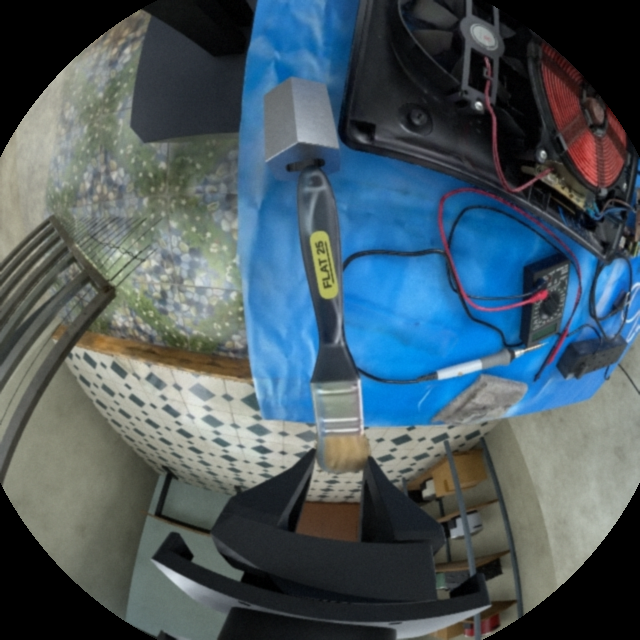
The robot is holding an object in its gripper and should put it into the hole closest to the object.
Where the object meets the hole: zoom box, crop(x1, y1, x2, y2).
crop(220, 120, 400, 300)
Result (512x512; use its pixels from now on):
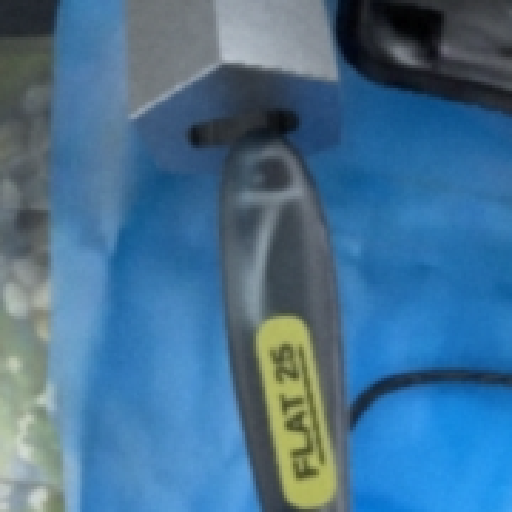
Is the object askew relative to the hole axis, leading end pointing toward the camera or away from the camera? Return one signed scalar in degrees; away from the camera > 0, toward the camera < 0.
-3
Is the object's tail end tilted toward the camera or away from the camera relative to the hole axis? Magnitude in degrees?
away, 3 deg
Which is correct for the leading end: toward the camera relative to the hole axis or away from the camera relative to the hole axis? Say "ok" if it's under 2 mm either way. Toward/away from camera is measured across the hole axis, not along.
ok
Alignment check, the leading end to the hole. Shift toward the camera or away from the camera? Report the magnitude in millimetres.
0 mm
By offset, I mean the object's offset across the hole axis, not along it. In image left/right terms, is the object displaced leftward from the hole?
No
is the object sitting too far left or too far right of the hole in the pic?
too far right
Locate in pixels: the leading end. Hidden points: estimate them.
(257, 130)
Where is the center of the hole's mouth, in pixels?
(242, 128)
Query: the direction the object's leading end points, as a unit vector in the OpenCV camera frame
[-0.12, -0.99, -0.11]
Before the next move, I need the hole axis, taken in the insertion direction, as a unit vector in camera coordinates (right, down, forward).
[-0.11, -0.99, -0.05]
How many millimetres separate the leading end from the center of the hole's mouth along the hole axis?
1 mm
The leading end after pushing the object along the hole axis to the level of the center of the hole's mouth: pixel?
(257, 127)
